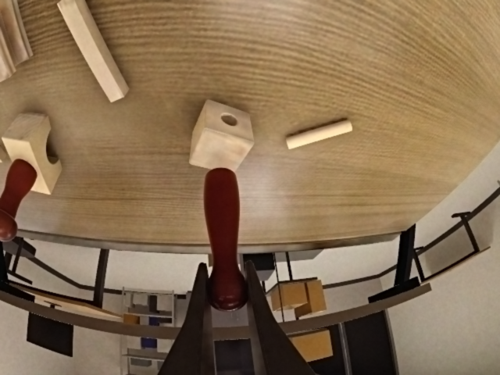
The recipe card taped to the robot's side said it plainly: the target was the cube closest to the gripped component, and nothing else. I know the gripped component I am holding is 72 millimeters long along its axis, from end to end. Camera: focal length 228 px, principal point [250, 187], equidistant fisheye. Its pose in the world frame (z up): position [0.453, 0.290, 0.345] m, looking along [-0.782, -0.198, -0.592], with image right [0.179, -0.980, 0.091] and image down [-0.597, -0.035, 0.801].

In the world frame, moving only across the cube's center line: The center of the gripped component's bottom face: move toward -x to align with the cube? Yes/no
no

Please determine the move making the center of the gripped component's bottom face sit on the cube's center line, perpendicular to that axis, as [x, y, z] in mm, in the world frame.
[7.6, 0.7, 0.0]

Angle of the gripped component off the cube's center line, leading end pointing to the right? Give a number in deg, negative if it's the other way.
-1

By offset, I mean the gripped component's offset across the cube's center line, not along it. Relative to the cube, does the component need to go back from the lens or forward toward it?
Forward toward the lens, 7.6 mm.

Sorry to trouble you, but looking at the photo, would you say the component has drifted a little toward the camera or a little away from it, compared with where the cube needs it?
away

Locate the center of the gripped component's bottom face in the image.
[220, 177]

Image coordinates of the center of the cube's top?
[220, 154]

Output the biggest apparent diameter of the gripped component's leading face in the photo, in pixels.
32

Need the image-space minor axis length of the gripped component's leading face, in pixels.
20

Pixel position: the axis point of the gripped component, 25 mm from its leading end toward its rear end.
[222, 216]

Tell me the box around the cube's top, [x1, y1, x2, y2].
[188, 128, 255, 175]

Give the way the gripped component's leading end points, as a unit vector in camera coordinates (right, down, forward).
[-0.10, -0.79, 0.60]

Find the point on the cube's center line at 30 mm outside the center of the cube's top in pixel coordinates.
[220, 198]

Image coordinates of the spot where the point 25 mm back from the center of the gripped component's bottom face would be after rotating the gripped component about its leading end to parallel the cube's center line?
[221, 216]

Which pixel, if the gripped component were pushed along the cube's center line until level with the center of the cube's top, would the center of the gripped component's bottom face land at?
[220, 163]

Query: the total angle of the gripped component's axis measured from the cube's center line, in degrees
1

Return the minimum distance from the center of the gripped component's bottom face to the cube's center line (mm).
7.6
